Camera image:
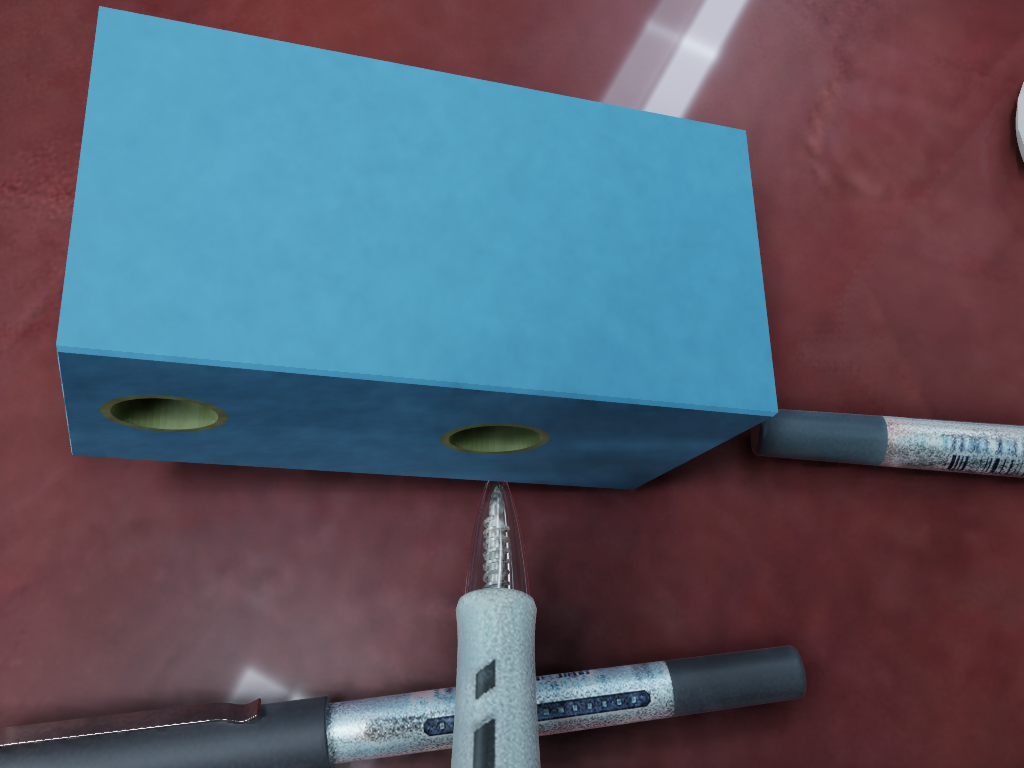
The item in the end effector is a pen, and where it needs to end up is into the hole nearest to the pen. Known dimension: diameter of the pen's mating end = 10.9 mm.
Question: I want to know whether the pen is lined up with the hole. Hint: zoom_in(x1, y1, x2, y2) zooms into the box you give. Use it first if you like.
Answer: zoom_in(280, 280, 720, 720)
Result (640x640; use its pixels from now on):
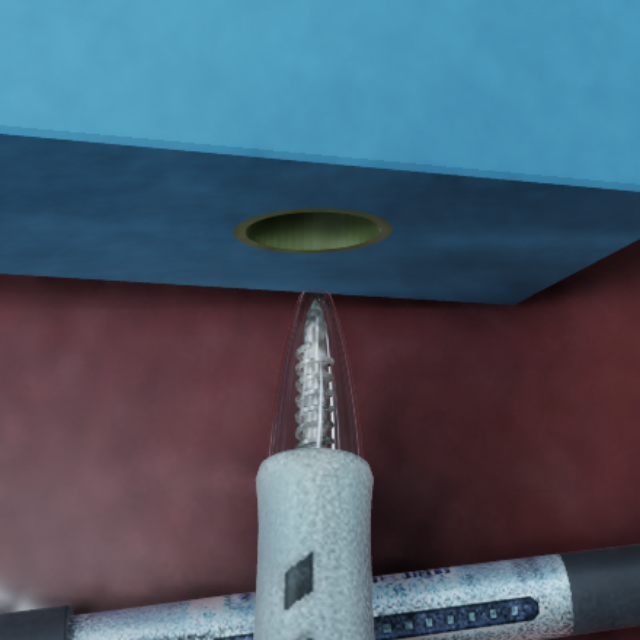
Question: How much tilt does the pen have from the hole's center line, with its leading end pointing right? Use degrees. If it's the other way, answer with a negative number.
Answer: 1
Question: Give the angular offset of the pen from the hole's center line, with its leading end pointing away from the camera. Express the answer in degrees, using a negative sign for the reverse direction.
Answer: 10
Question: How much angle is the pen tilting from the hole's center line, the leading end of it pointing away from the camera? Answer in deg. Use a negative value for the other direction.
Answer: 10
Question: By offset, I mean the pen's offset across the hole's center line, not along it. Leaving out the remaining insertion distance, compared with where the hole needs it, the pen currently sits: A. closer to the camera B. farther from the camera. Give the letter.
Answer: A
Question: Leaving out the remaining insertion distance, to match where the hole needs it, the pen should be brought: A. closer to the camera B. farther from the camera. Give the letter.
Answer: B
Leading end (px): (315, 292)
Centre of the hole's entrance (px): (312, 231)
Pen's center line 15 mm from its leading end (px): (315, 440)
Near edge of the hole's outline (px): (312, 212)
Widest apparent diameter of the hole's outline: 135 px
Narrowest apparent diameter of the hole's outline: 38 px
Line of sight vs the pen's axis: 66 degrees
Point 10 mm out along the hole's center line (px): (314, 327)
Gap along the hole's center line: 8 mm
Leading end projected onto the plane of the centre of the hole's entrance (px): (313, 216)
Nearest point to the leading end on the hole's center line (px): (314, 305)
